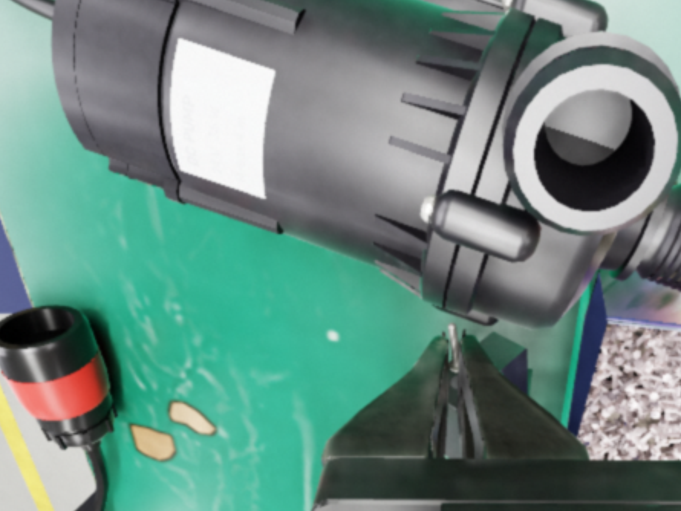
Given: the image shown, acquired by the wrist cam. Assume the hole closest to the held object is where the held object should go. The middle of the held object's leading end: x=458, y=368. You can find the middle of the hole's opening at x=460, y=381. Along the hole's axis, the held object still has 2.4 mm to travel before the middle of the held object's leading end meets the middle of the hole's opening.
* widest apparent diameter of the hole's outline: 21 px
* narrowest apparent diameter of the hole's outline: 15 px
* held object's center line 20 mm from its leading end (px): x=451, y=322
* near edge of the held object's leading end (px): x=459, y=374
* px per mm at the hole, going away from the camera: 2.2
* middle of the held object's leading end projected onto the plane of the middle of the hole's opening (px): x=458, y=373

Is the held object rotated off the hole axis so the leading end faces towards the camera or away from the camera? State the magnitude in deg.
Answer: 0°

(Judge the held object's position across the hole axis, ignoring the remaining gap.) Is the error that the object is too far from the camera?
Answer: Yes

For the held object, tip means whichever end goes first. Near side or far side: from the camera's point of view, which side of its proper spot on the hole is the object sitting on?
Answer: Far side
